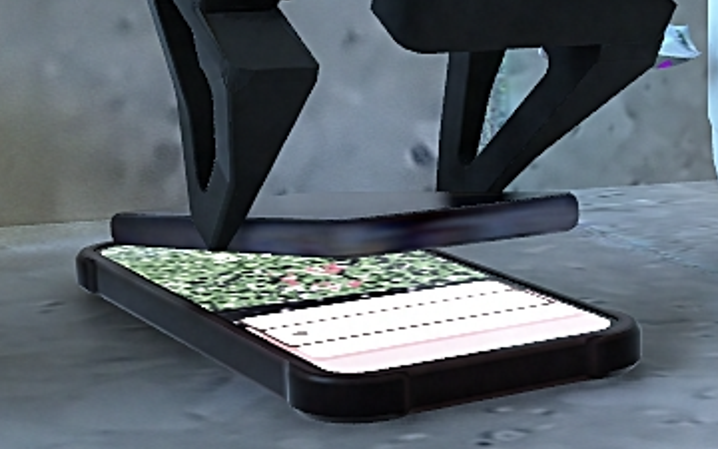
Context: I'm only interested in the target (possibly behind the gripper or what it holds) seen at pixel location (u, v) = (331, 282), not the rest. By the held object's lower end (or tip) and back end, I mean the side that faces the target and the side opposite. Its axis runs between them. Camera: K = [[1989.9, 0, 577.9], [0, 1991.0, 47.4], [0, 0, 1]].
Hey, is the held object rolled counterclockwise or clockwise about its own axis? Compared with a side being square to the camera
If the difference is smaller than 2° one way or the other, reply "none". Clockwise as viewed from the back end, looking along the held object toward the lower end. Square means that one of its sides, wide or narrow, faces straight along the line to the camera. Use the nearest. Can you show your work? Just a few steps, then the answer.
Across its lower end, its midline runs from [209, 252] to [439, 225]
Square to the camera, that would run from [199, 249] to [456, 227]
So it's rolled about 27° counterclockwise
Final answer: counterclockwise
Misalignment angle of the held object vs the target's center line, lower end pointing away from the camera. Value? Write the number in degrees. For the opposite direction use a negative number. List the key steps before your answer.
If it were straight, the held object would be seen about 79° from end-on
It's seen about 86° from end-on
Its back end leans 86 - 79 = 7° away from the camera, so its lower end points toward the camera
Final answer: -7
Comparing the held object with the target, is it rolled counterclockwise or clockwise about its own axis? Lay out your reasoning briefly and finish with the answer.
Across its lower end, its midline runs from [209, 252] to [439, 225]
Matched to the target, that would run from [208, 252] to [440, 225]
So it's rolled about 2° counterclockwise
Final answer: counterclockwise
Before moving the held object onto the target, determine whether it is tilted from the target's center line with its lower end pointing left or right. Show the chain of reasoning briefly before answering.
Lower end at [328, 238]
10 mm back along its center line: [325, 198]
If it were straight, that would be at [327, 198]
The difference has a component of 1.9 px left
At about 4.03 px/mm, that's 1.9 / 4.03 = 0.5 mm
Its back end leans asin(0.5 / 10) = 3° that way, so its lower end points right
Final answer: right
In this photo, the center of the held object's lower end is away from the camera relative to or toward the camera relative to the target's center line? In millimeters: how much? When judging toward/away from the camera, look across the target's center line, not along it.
Unclear from this view: probably between 7.0 mm toward and 3.0 mm away. A closer look or another angle would help.
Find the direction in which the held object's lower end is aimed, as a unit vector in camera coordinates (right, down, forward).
[0.08, 1.00, -0.02]
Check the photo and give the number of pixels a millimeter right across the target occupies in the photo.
4.0
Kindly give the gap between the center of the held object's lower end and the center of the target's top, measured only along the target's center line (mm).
11.3 mm
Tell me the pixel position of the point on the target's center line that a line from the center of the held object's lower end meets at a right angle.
[330, 238]
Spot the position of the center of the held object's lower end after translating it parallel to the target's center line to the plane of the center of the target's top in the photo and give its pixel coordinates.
[329, 282]
